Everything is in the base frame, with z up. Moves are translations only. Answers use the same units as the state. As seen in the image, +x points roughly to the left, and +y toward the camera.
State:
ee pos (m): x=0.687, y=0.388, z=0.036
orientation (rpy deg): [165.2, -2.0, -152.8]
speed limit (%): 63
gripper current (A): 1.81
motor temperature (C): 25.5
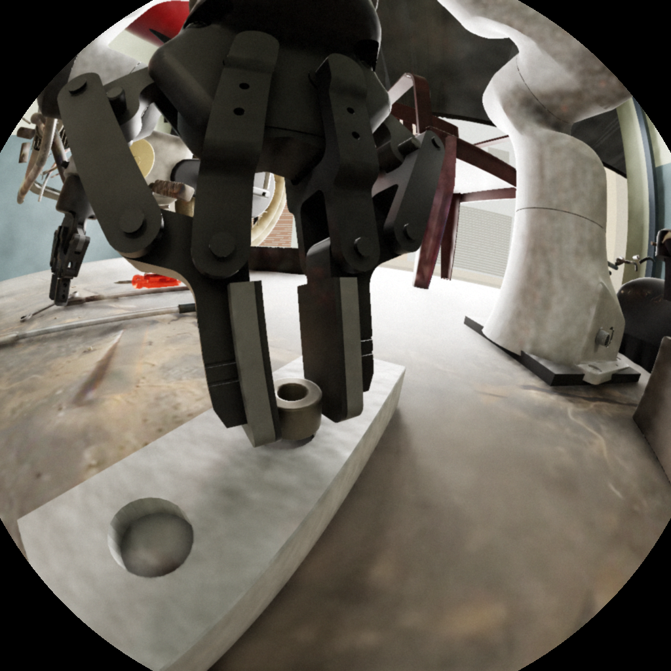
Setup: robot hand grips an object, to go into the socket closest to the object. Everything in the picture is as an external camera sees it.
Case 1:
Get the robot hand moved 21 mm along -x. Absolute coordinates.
x=0.666, y=0.388, z=0.036
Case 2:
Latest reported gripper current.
1.81 A
